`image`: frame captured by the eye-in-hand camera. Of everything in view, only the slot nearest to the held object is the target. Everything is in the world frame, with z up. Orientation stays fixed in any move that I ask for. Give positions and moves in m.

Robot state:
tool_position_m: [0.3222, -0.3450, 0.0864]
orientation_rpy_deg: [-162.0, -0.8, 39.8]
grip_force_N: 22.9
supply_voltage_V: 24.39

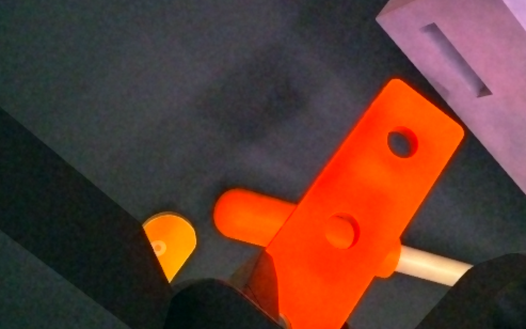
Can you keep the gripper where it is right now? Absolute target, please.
[0.3222, -0.3450, 0.0864]

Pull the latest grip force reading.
22.9 N
